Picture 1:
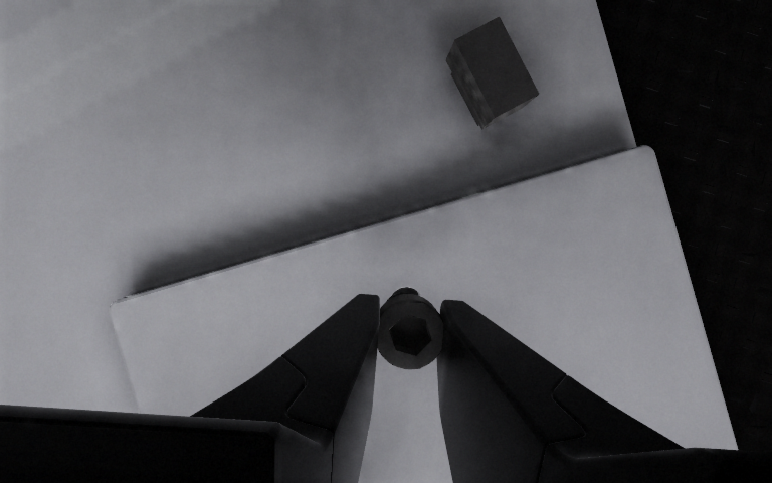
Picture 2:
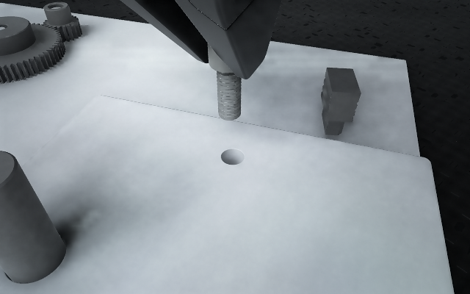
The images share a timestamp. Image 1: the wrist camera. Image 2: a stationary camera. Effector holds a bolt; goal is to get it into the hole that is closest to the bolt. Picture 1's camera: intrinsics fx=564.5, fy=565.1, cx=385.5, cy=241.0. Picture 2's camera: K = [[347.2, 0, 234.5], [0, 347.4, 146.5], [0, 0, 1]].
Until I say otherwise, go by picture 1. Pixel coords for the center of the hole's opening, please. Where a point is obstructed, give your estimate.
(406, 304)

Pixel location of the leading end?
(401, 309)

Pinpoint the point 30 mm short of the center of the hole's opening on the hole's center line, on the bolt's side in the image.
(415, 322)

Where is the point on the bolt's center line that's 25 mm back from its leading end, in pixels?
(409, 331)

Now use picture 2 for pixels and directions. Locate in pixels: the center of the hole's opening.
(232, 156)

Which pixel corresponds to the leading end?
(229, 113)

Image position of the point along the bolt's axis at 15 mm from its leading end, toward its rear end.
(229, 77)

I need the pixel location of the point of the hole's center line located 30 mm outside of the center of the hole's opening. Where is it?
(233, 91)

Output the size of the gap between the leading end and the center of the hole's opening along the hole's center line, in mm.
19.2 mm

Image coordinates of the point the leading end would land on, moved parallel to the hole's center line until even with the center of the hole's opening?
(229, 152)

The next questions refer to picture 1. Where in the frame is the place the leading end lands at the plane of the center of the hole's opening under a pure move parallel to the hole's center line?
(397, 299)

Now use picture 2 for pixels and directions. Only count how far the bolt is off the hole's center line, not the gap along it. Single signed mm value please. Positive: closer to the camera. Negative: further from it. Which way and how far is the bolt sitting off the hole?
-2.3

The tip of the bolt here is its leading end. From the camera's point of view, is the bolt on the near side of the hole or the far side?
The far side.
